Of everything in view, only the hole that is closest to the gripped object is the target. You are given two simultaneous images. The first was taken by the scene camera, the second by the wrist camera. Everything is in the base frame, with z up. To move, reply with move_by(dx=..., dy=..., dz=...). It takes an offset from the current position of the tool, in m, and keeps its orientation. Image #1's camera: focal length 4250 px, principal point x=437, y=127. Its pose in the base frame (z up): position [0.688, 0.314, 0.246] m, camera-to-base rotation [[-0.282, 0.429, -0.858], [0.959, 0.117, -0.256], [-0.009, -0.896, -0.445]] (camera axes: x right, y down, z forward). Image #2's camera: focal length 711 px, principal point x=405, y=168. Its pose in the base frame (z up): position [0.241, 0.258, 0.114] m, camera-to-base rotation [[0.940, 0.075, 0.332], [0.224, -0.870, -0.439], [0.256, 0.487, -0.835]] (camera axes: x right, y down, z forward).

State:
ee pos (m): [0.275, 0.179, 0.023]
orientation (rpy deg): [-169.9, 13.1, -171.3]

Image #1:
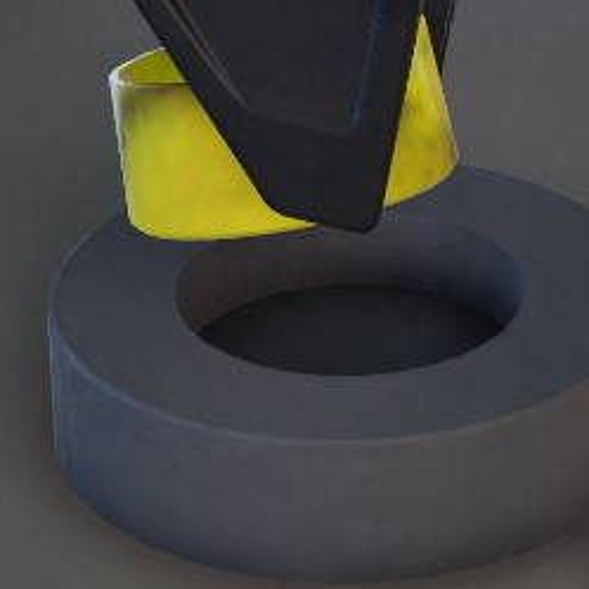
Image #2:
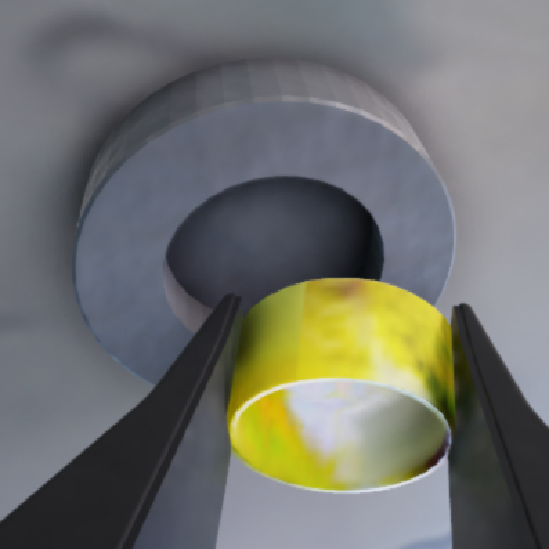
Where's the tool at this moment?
[0.275, 0.179, 0.023]
